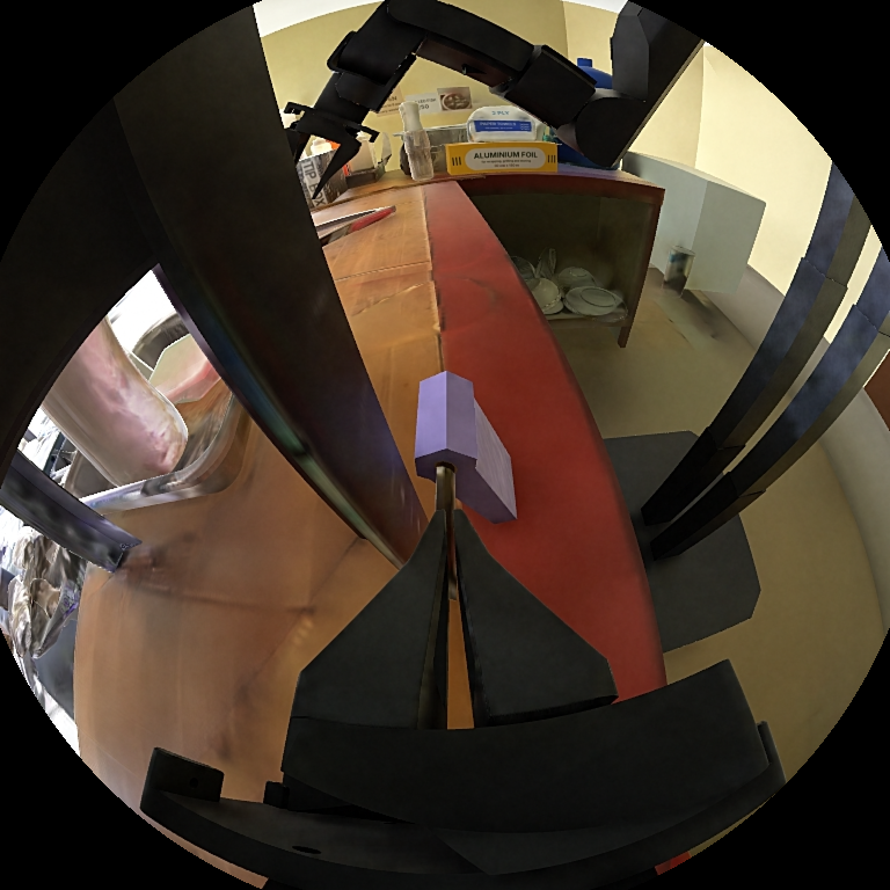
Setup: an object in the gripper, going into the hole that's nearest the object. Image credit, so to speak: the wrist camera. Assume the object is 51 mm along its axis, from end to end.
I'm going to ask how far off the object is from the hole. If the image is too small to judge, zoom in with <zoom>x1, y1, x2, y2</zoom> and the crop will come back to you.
<zoom>380, 410, 500, 530</zoom>
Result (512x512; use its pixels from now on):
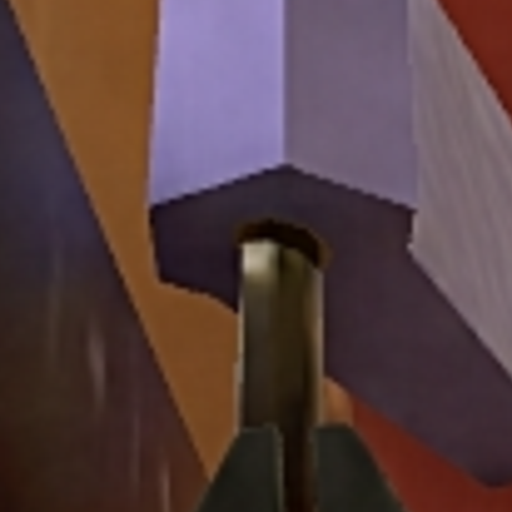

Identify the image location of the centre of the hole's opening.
[281, 247]

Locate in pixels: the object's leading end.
[280, 261]

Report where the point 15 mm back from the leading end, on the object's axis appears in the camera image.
[280, 407]

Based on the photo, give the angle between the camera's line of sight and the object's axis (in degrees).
58°

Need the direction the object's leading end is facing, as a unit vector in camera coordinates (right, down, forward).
[0.00, -0.80, 0.60]

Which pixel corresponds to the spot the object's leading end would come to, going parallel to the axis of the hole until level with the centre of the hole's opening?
[280, 235]

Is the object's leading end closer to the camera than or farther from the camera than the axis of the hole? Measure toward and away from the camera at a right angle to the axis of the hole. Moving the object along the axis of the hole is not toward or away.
closer

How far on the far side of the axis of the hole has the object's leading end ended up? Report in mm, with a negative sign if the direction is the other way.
-2
